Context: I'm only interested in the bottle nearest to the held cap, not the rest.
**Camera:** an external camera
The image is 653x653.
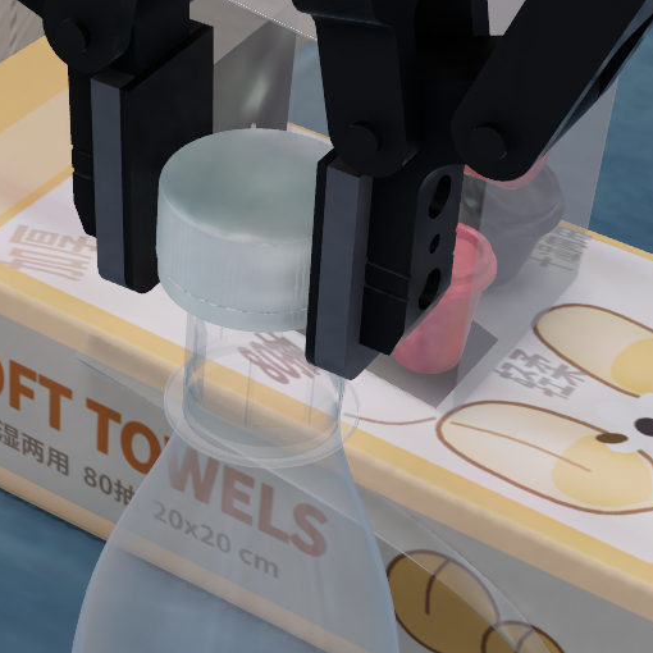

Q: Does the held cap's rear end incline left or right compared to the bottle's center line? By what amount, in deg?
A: Left, 1°
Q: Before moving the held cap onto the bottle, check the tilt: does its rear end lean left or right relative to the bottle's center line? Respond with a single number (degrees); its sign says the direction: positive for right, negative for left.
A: -1
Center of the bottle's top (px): [270, 311]
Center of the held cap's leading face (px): [258, 273]
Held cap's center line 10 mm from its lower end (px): [262, 218]
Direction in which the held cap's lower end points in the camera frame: [-0.05, 0.77, 0.63]
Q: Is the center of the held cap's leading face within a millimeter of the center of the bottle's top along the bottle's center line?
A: No
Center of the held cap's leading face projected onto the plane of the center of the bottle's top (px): [255, 312]
